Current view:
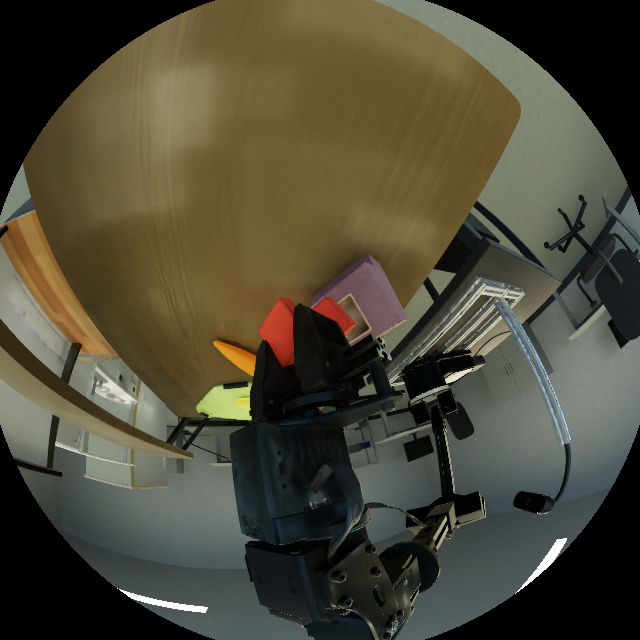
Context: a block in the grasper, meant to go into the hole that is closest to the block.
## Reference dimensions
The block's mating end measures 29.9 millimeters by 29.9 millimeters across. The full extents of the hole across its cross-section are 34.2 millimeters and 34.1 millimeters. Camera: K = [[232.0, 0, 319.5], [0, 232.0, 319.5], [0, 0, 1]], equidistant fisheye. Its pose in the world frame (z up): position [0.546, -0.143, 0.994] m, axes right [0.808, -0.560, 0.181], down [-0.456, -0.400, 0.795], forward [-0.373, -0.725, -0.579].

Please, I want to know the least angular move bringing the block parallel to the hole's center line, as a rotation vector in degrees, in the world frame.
[-3, 0, -2]
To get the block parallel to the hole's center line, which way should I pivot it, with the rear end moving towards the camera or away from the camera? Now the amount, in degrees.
0°
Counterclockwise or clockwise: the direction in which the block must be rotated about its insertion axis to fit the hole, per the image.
clockwise
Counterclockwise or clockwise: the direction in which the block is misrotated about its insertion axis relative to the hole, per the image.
counterclockwise
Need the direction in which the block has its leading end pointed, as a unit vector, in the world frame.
[0.20, -0.87, -0.45]
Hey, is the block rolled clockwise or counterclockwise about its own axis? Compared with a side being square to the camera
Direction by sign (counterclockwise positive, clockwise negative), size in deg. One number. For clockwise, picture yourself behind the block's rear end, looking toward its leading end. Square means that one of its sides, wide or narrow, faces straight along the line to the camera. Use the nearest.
33
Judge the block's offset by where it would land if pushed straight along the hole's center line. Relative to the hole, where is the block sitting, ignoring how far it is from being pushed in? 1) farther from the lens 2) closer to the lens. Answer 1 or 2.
2
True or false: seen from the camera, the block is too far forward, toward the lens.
True
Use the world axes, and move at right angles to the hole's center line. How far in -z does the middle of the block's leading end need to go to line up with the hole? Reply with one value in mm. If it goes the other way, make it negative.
1.2
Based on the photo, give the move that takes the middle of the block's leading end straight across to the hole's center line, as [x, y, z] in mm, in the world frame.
[-3.5, -0.2, -1.2]
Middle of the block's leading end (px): (332, 322)
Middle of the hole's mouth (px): (345, 322)
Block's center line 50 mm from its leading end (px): (289, 332)
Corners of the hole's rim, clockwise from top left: (322, 316), (350, 295), (369, 328), (340, 348)
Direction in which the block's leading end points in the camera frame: [0.57, -0.10, 0.81]
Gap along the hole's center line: 26.8 mm
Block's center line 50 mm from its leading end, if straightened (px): (289, 327)
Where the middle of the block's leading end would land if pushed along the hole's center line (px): (348, 321)
